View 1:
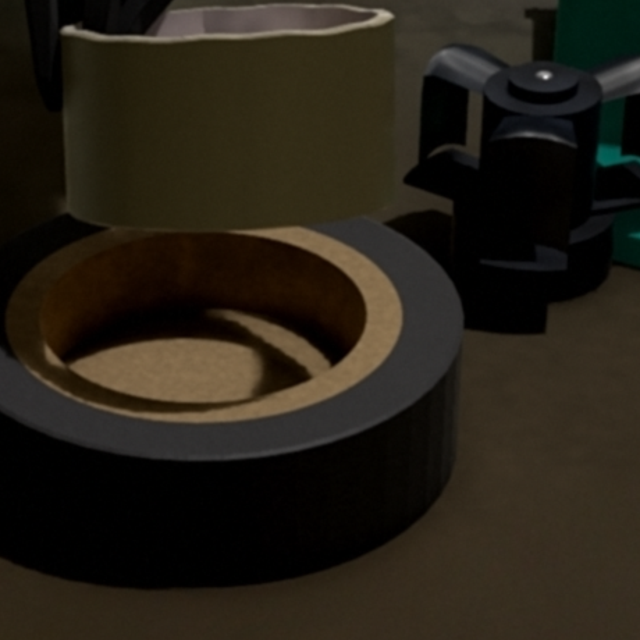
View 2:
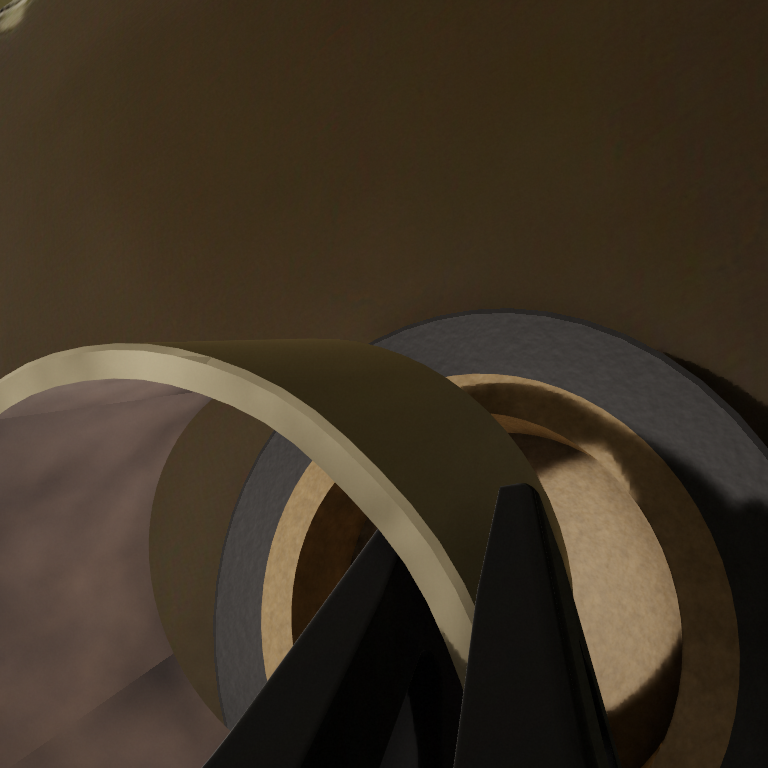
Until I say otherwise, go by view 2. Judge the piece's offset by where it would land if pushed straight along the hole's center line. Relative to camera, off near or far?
Far

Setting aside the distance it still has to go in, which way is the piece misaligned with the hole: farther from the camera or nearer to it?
Farther

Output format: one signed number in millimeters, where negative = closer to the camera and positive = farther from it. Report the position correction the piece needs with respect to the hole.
-9.0

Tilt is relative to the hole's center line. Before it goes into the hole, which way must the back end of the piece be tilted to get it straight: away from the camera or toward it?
The back end must be tilted 4° away from the camera.

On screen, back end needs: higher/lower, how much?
Higher, 20°

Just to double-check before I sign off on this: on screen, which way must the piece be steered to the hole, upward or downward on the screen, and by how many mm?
Downward, 7.9 mm

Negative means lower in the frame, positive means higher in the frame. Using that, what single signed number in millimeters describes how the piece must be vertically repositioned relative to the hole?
-7.9 mm
